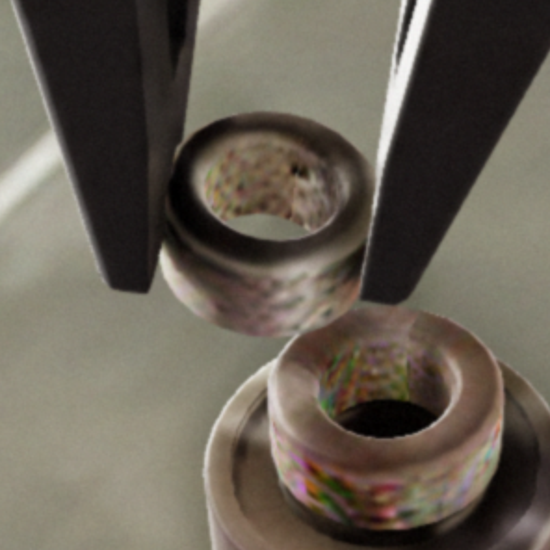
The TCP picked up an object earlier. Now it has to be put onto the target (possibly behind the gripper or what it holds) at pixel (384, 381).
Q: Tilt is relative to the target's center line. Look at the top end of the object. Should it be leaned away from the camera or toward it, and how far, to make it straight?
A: Away from the camera, 6 degrees
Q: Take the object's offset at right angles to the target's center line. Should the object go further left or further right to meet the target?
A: right
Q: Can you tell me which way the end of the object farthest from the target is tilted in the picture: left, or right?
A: Right
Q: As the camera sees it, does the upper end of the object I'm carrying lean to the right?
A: Yes
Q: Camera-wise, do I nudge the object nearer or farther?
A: nearer
